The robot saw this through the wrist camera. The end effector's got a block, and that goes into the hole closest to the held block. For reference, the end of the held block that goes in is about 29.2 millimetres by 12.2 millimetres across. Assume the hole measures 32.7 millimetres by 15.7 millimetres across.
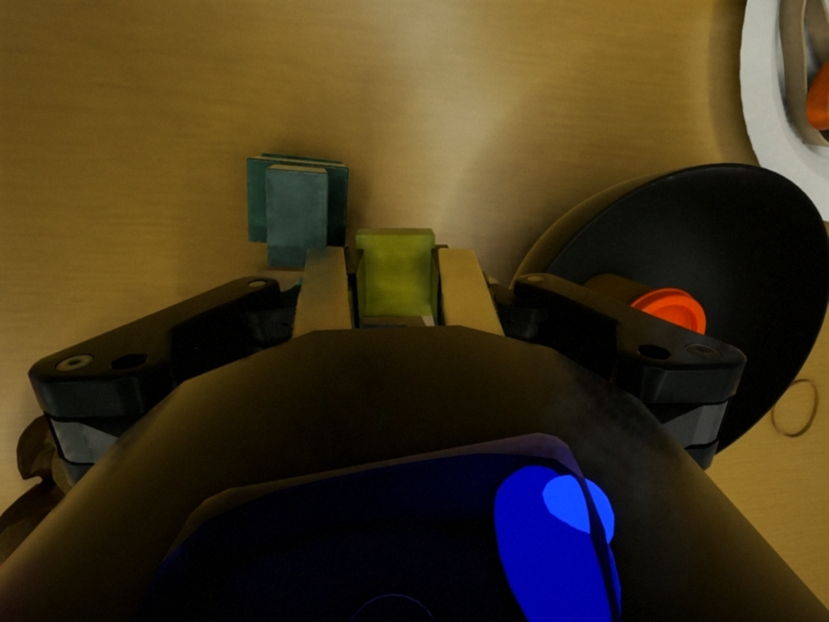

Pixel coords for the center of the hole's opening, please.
(368, 332)
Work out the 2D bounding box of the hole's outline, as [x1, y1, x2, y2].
[324, 323, 414, 341]
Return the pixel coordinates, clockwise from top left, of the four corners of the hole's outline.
(324, 323), (407, 324), (414, 341), (324, 340)
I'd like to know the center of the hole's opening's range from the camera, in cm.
17.0 cm
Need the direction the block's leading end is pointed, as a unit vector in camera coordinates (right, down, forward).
[0.00, 0.93, 0.36]
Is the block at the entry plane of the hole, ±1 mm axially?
No
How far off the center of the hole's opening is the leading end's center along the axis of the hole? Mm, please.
4.7 mm
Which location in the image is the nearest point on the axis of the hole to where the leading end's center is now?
(369, 320)
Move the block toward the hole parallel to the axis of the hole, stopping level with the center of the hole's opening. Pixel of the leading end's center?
(395, 323)
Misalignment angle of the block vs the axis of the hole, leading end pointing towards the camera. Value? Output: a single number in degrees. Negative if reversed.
0
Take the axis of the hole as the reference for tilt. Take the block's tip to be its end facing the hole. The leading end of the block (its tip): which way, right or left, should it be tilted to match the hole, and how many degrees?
Left, 5°
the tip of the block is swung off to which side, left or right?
right
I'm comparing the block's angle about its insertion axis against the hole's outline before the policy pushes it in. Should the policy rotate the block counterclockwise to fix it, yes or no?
Yes.
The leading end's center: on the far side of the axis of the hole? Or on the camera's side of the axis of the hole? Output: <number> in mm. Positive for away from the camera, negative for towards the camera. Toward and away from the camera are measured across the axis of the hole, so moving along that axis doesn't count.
10.2
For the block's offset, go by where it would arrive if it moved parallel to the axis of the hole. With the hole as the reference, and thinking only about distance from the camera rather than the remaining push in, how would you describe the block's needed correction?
Closer to the camera
